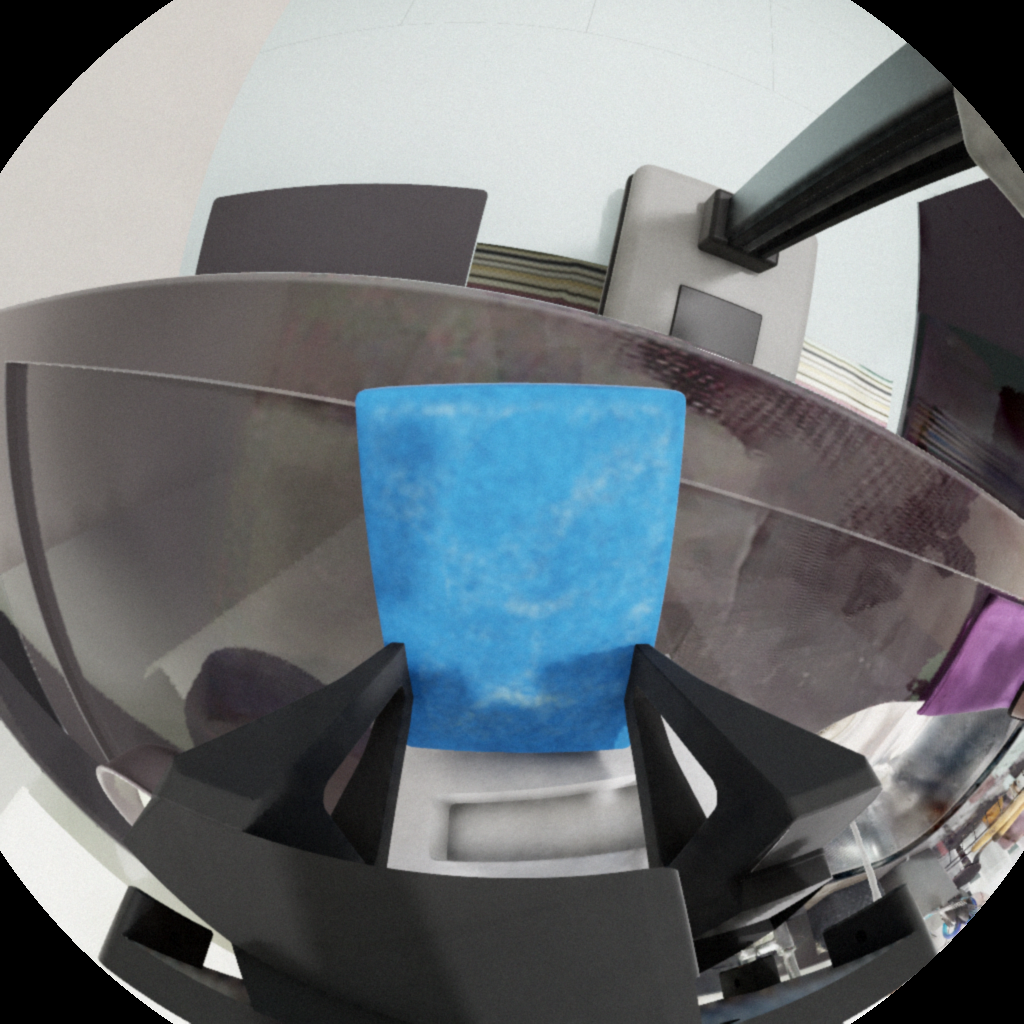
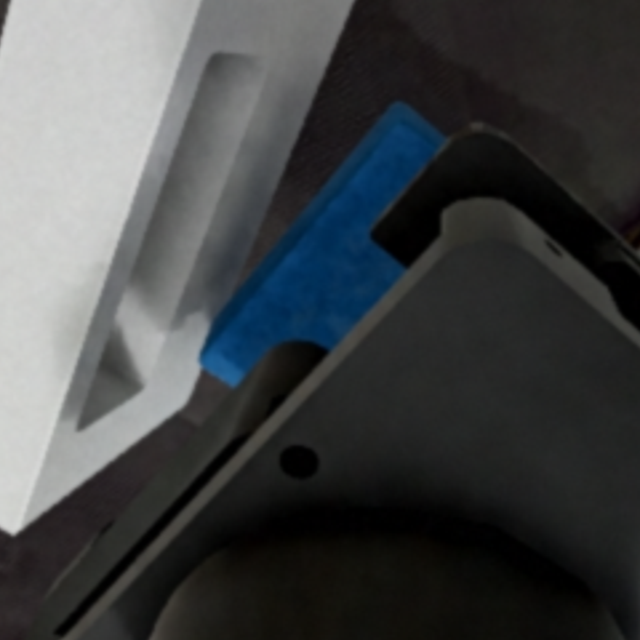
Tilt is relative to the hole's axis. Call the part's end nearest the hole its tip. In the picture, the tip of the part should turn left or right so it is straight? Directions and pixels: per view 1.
right
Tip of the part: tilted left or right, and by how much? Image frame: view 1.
Left by 14.8°
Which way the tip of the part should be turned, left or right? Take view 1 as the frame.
It should be turned to the right.
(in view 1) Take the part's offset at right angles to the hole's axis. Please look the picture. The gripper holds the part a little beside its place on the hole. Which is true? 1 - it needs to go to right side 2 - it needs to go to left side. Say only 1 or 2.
1
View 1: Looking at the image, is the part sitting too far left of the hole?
Yes
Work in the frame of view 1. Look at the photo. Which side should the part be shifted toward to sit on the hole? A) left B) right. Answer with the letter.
B
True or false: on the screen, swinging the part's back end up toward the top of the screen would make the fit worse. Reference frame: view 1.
True
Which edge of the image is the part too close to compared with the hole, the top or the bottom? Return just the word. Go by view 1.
top
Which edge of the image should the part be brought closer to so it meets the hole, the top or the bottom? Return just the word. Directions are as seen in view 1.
bottom
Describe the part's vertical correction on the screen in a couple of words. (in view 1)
Move it down
